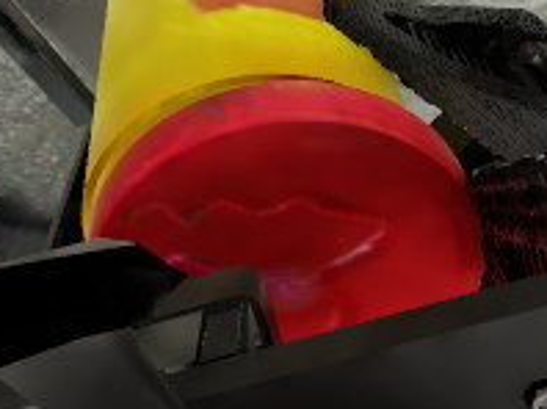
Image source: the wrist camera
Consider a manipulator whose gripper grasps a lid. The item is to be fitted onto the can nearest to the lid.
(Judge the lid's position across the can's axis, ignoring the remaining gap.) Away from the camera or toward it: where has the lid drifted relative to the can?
Away from it

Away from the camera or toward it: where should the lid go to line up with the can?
Toward it

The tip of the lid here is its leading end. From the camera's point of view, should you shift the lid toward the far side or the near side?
The near side

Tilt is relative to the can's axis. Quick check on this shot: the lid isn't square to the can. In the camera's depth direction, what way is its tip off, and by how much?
Away from the camera, 5.6°

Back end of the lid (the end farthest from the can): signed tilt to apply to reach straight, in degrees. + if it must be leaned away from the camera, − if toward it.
5.6°

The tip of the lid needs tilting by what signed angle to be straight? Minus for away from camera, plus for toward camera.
+5.6°

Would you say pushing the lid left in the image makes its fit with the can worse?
No

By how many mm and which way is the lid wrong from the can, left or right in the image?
4.3 mm right

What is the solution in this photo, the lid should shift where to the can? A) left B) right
A
